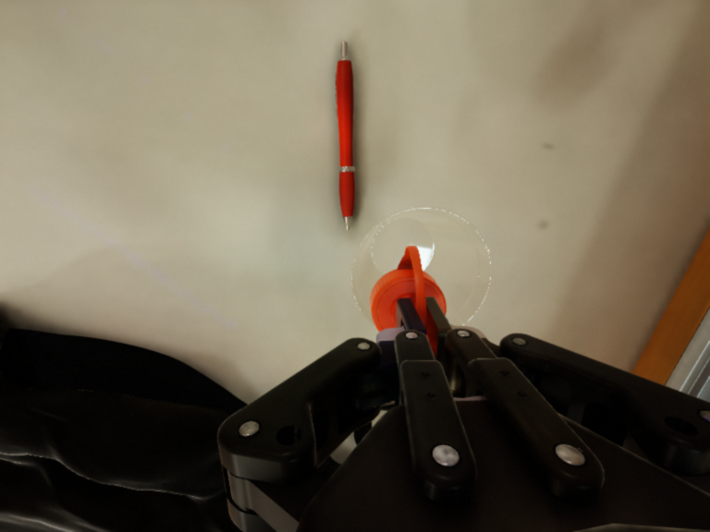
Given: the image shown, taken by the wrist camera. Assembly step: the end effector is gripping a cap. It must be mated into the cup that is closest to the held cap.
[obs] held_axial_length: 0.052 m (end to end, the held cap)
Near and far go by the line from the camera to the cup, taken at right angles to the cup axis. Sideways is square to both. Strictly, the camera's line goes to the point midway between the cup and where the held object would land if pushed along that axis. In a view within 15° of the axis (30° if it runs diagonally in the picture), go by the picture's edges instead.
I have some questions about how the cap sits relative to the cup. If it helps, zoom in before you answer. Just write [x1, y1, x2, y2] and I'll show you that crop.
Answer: [220, 110, 530, 420]
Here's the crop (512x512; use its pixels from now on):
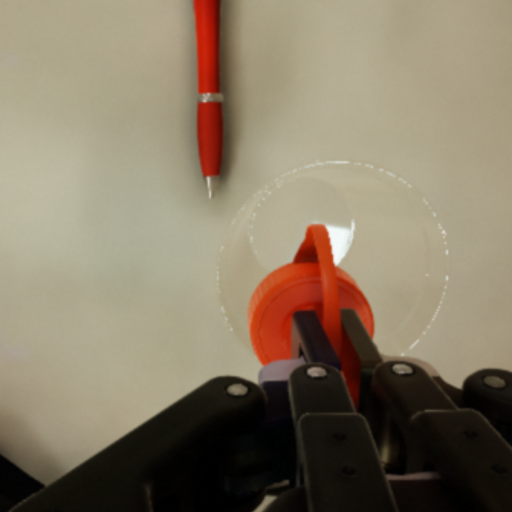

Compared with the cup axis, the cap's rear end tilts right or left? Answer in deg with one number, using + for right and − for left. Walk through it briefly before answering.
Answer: Leading end at [306, 313]
10 mm back along its center line: [311, 325]
If it were straight, that would be at [311, 324]
The difference has a component of 0.3 px left
At about 3.02 px/mm, that's 0.3 / 3.02 = 0.1 mm
Its rear end leans asin(0.1 / 10) = 1° that way, so its leading end points right
Final answer: -1
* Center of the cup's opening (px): [332, 277]
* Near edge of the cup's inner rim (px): [280, 178]
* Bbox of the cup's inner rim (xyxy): [219, 164, 446, 379]
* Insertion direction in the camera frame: [-0.02, -0.28, 0.96]
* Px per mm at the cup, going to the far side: 2.4
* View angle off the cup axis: 22°
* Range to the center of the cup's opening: 22.5 cm
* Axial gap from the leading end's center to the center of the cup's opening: 25.0 mm
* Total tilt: 1°
